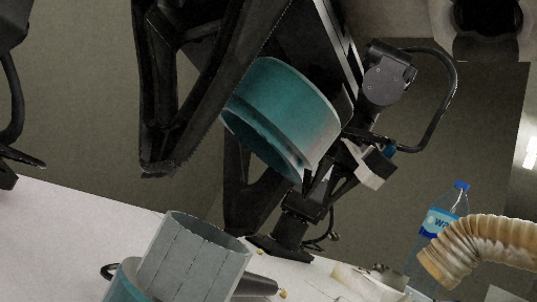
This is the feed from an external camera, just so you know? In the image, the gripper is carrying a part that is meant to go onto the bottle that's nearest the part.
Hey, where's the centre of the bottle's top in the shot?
[210, 232]

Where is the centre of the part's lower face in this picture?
[254, 143]

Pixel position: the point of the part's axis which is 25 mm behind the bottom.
[300, 94]

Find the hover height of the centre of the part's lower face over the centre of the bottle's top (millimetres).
32.9 mm

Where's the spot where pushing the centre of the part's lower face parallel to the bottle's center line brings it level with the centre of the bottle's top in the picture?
[210, 228]

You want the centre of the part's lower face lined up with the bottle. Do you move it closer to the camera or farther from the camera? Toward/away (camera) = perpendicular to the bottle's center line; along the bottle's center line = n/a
Closer

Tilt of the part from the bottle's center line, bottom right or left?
Left

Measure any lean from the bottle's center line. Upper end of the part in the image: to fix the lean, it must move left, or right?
left

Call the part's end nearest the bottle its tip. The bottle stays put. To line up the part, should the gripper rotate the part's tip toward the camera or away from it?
Rotate the tip 6° away from the camera.

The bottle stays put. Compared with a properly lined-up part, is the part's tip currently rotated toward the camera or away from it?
The tip is rotated 6° toward the camera.
